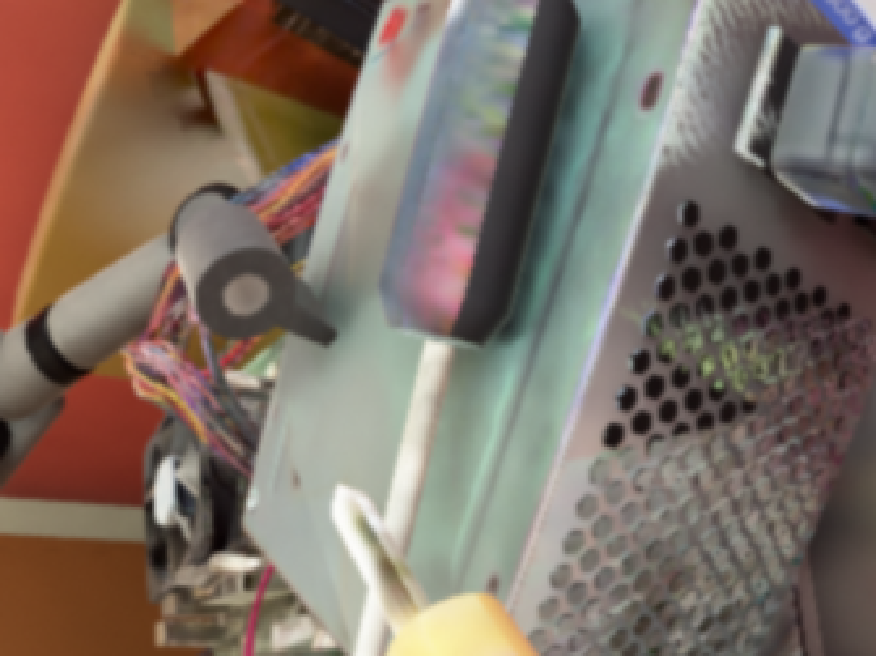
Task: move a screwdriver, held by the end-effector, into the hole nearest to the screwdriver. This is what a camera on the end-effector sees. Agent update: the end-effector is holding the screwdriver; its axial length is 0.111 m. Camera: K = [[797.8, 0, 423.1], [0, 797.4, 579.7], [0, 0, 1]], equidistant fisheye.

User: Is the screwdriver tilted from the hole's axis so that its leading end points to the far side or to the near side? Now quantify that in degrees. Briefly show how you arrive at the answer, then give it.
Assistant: Leading end at [337, 484]
20 mm back along its center line: [394, 586]
If it were straight, that would be at [389, 587]
The difference has a component of 1.5 px to the far side
At about 4.91 px/mm, that's 1.5 / 4.91 = 0.3 mm
Its back end leans asin(0.3 / 20) = 1° that way, so its leading end points to the near side
Answer: 1 degree to the near side
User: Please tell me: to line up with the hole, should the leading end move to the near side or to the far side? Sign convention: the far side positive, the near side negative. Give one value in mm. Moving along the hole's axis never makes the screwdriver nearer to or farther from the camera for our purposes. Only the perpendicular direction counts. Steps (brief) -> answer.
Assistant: Leading end at [337, 484], hole at [246, 295]
Gap along the axis ≈ 69.7 mm
Pushed straight in, it lands at [234, 271]
Its miss has a component of 26.6 px to the near side
Scale that way ≈ 4.14 px/mm
Offset = 26.6 / 4.14 = 6.4 mm
Answer: +6.4
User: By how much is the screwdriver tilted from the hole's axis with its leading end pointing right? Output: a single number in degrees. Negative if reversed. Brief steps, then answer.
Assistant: Leading end at [337, 484]
20 mm back along its center line: [394, 586]
If it were straight, that would be at [389, 587]
The difference has a component of 5.6 px right
At about 8.16 px/mm, that's 5.6 / 8.16 = 0.7 mm
Its back end leans asin(0.7 / 20) = 2° that way, so its leading end points left
Answer: -2
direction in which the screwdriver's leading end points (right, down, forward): [-0.42, -0.70, 0.58]
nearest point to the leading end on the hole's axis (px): [352, 512]
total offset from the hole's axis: 6.4 mm
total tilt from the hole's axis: 2 degrees
